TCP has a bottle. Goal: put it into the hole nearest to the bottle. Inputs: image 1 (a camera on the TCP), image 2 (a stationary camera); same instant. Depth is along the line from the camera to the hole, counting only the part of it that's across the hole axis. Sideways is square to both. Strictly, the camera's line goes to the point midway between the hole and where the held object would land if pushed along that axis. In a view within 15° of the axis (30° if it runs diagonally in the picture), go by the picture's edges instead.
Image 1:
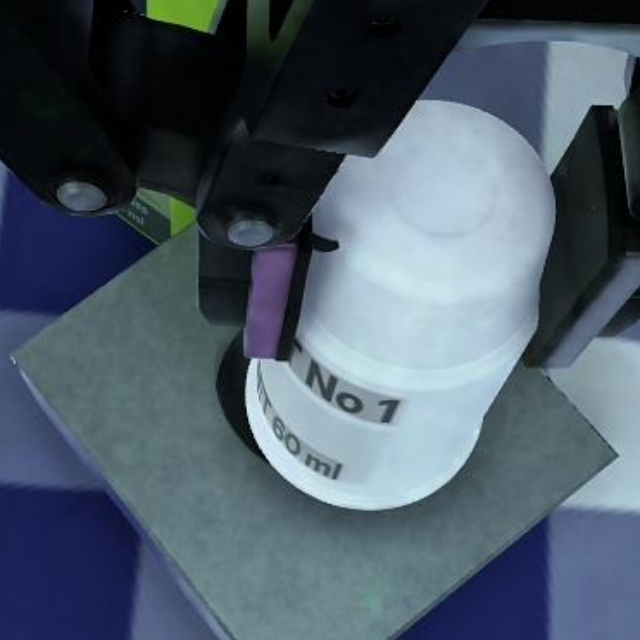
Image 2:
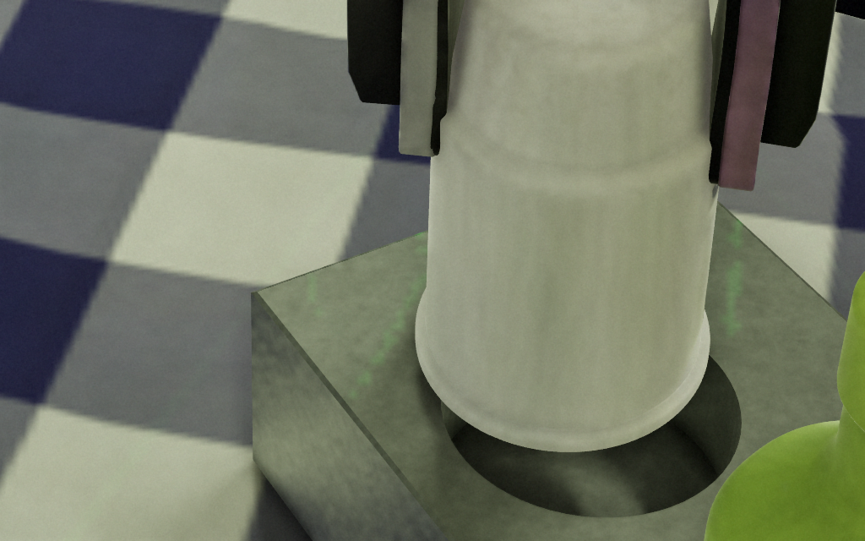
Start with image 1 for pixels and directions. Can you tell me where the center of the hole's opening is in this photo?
[330, 368]

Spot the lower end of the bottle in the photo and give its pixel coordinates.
[363, 397]

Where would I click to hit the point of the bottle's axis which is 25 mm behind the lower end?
[385, 339]

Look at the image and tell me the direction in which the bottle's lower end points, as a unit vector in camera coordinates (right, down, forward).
[-0.02, 0.35, 0.94]

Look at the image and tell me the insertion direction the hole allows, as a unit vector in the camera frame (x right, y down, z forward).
[0.01, 0.25, 0.97]

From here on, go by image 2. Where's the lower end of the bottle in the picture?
[561, 338]

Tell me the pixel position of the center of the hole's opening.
[591, 406]

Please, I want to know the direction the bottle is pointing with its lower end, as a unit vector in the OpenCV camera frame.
[-0.01, 0.68, 0.73]

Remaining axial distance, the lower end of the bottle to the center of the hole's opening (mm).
6.0 mm

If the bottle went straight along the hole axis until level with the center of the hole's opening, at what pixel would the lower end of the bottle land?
[558, 367]

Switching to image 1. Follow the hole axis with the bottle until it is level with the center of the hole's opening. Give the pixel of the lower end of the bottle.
[359, 406]

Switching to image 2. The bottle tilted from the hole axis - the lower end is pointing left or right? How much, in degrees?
1.5° right

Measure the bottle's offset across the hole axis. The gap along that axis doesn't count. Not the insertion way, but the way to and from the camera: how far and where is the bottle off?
7.5 mm too far from the camera

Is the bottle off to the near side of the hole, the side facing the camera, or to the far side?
far

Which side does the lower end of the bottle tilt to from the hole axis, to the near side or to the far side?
Far side

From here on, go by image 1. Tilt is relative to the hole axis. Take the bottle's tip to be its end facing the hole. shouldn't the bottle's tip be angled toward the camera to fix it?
no
